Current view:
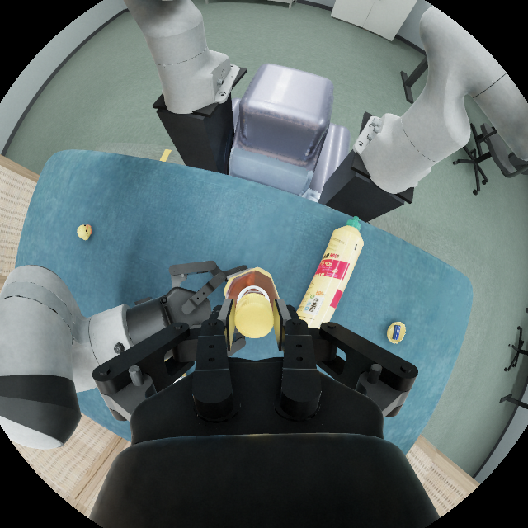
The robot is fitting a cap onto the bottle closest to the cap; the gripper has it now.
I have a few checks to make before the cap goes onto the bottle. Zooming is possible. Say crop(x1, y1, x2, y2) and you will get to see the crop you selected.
crop(200, 260, 300, 360)
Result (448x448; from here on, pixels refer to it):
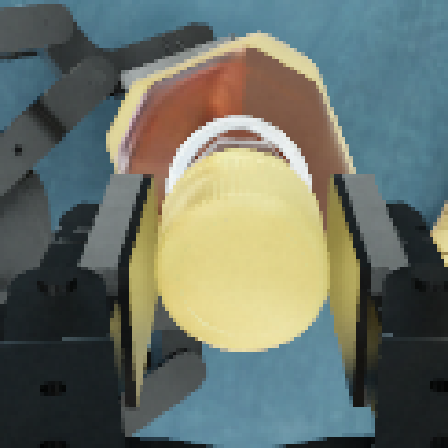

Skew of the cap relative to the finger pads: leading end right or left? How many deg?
1° left

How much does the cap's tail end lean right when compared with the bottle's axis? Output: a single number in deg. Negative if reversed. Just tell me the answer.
0

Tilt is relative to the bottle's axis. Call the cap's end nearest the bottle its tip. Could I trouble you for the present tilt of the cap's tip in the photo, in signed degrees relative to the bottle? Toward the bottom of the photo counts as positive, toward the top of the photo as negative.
-15°

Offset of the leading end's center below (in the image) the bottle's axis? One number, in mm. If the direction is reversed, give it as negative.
2.5

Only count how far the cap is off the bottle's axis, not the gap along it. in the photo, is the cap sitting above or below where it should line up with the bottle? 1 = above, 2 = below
2

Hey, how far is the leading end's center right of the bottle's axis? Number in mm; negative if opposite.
0.3

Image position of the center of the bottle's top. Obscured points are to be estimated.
(241, 207)

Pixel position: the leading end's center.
(243, 226)

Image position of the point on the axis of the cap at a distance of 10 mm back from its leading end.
(245, 251)

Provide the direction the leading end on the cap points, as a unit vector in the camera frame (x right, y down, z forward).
[-0.06, -0.21, 0.97]

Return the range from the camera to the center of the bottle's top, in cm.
17.6 cm

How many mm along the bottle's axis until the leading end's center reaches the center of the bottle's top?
Can't tell exactly when looking along the axis: probably 0 to 14 mm. A look from the side would help.

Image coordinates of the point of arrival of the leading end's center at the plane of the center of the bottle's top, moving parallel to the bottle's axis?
(243, 220)
